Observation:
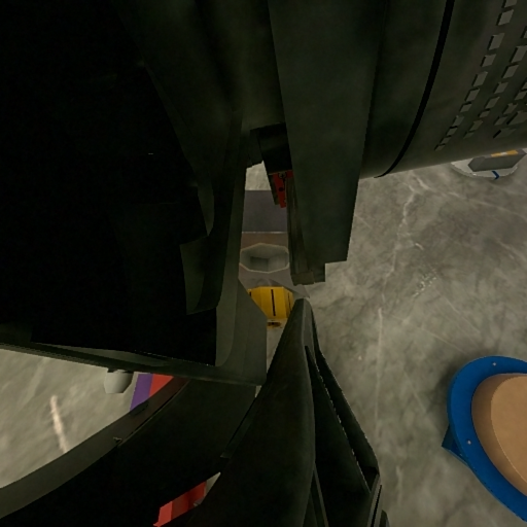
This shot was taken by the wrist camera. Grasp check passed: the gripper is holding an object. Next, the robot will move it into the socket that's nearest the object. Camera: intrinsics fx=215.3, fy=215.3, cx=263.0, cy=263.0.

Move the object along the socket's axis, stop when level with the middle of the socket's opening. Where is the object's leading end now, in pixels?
(264, 259)
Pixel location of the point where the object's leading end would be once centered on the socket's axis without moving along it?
(264, 295)
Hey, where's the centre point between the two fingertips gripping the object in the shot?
(266, 304)
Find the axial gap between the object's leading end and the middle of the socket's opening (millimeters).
23.8 mm
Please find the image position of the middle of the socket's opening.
(264, 259)
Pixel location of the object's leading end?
(264, 295)
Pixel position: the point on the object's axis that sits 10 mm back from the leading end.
(265, 312)
